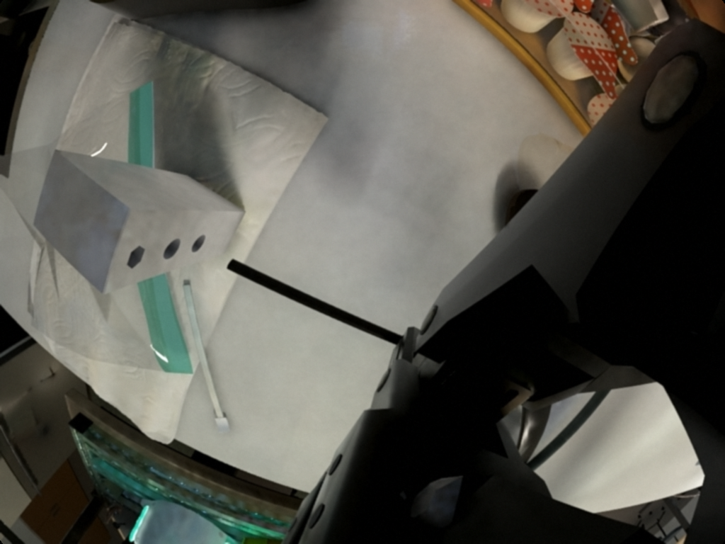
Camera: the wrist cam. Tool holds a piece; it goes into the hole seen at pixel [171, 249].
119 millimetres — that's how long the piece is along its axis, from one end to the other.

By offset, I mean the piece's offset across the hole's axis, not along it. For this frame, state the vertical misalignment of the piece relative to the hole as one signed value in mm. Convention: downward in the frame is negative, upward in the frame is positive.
+6.6 mm
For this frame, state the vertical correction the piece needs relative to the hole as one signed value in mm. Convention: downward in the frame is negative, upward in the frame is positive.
-6.6 mm
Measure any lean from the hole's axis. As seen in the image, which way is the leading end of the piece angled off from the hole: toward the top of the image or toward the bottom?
bottom
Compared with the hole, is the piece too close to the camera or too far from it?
Too close
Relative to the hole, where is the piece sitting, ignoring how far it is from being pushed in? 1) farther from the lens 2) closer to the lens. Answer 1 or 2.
2
